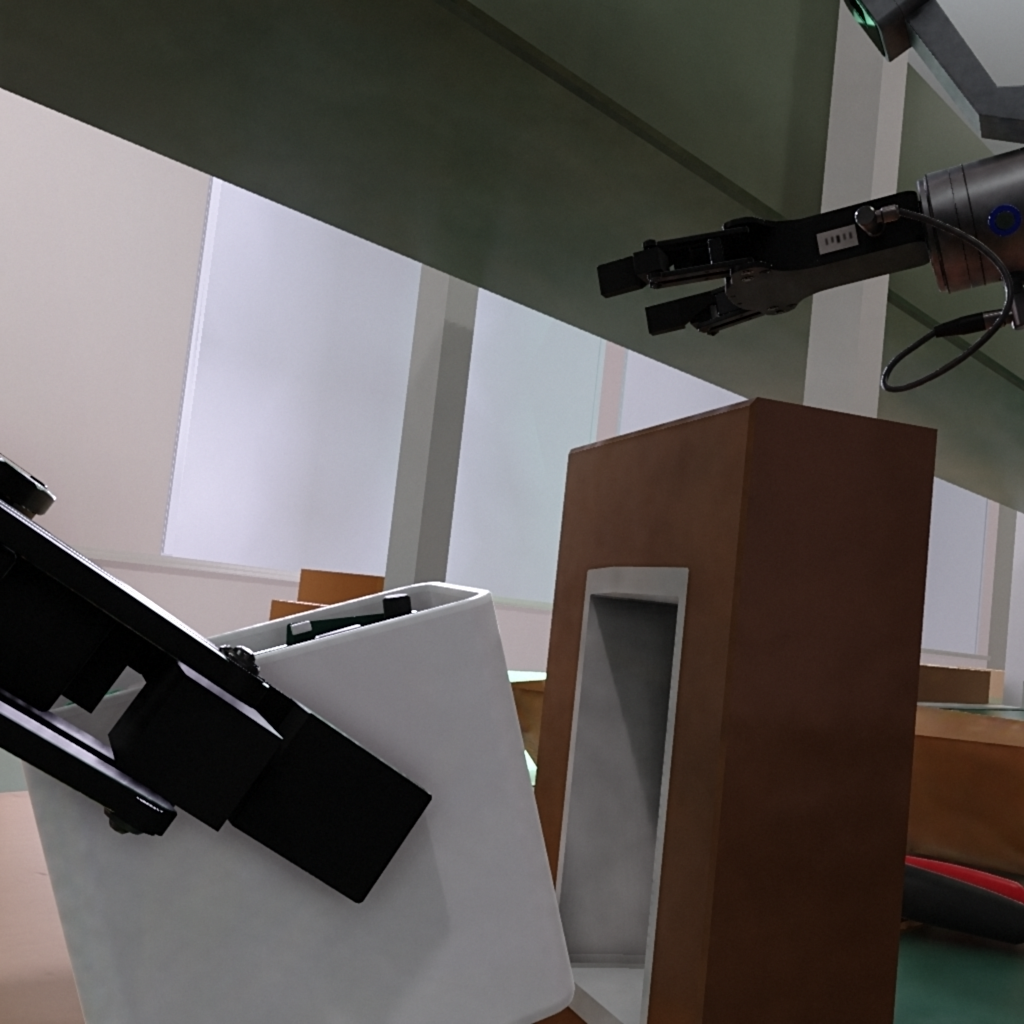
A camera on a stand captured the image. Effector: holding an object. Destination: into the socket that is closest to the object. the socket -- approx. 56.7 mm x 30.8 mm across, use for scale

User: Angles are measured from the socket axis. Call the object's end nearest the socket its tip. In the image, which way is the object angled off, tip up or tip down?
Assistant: Tip up
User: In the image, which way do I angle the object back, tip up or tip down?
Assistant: Tip down
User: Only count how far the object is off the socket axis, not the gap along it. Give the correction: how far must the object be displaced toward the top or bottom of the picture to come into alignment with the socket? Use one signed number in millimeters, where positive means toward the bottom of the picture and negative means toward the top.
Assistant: +1.0 mm
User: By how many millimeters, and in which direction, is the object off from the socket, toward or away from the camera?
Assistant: 2.5 mm away from the camera
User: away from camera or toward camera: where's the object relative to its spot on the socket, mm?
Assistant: away from camera, 2.5 mm
